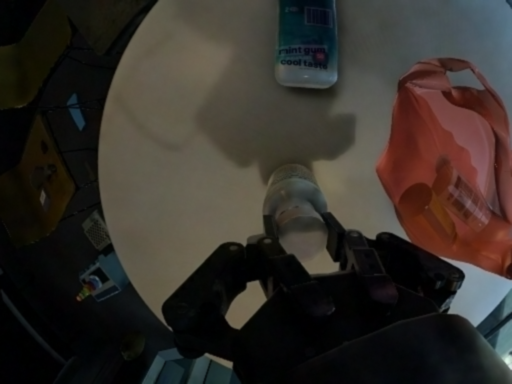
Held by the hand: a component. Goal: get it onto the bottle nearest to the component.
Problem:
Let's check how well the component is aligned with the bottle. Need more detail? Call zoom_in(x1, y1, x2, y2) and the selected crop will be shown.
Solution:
zoom_in(250, 190, 350, 290)
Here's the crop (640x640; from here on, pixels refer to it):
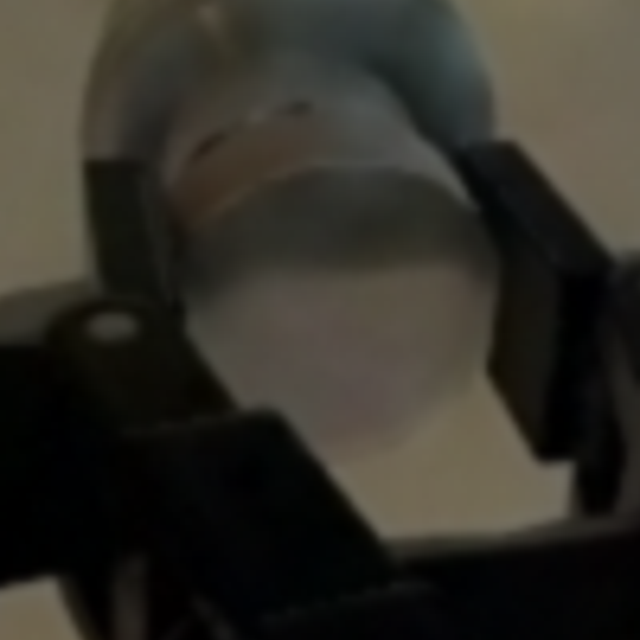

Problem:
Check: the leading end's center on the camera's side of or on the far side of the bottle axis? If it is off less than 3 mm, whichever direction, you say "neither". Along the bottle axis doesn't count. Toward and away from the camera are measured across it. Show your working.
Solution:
Leading end at [308, 266], bottle at [297, 225]
Gap along the axis ≈ 7.2 mm
Pushed straight on, it lands at [305, 236]
Its miss has a component of 11.8 px away from the camera
Scale that way ≈ 7.47 px/mm
Offset = 11.8 / 7.47 = 1.6 mm
Answer: neither

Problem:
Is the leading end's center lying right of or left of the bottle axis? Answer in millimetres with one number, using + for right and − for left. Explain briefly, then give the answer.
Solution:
Leading end at [308, 266], bottle at [297, 225]
Gap along the axis ≈ 7.2 mm
Pushed straight on, it lands at [305, 236]
Its miss has a component of 6.9 px right
Scale that way ≈ 8.46 px/mm
Offset = 6.9 / 8.46 = 0.8 mm
Answer: +0.8

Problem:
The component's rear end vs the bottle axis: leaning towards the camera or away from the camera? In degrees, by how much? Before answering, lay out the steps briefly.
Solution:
Leading end at [308, 266]
10 mm back along its center line: [326, 312]
If it were straight, that would be at [313, 311]
The difference has a component of 3.5 px away from the camera
At about 7.9 px/mm, that's 3.5 / 7.9 = 0.4 mm
Its rear end leans asin(0.4 / 10) = 2° that way, so its leading end points towards the camera
Answer: away, 2°

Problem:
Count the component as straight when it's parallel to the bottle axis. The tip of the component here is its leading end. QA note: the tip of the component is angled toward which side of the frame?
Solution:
Left

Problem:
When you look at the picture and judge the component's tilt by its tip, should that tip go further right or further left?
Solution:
The tip should go further right.
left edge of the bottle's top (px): [165, 240]
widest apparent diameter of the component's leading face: 343 px
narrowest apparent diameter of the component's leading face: 286 px
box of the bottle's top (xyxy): [165, 104, 427, 337]
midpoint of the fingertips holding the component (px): [297, 226]
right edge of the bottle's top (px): [428, 210]
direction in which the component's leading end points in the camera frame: [-0.03, -0.35, 0.94]
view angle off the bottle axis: 28°
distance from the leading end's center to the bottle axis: 1.8 mm
